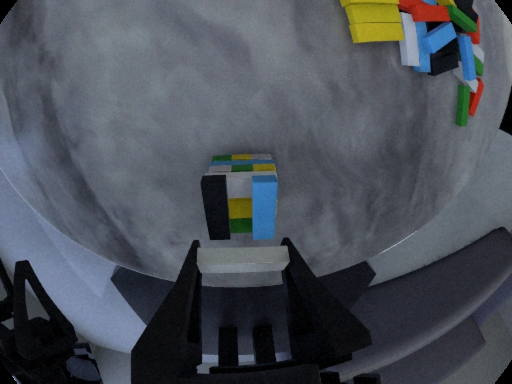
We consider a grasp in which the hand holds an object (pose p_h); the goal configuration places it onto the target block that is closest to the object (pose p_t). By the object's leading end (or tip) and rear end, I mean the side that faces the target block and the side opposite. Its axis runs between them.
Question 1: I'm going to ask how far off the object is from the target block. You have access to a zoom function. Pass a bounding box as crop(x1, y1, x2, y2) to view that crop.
crop(180, 170, 320, 310)
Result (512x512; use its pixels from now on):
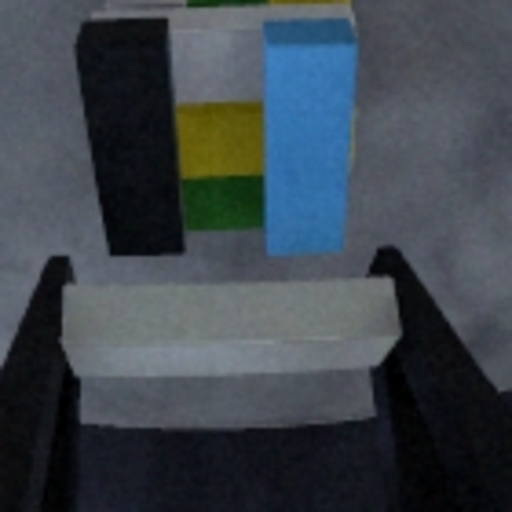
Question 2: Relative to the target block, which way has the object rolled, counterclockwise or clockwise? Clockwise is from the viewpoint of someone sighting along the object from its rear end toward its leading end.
Clockwise
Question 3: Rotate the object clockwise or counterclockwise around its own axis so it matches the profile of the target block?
Counterclockwise
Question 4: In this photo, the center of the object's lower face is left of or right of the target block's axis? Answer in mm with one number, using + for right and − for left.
0.3
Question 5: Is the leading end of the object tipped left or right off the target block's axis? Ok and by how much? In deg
Left, 1 deg
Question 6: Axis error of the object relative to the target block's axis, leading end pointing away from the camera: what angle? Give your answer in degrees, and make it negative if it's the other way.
-20
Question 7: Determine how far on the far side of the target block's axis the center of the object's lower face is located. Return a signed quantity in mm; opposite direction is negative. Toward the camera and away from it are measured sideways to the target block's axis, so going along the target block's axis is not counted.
-0.3
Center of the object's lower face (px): [228, 301]
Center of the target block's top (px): [221, 146]
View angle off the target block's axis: 37 deg
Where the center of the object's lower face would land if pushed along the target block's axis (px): [222, 145]
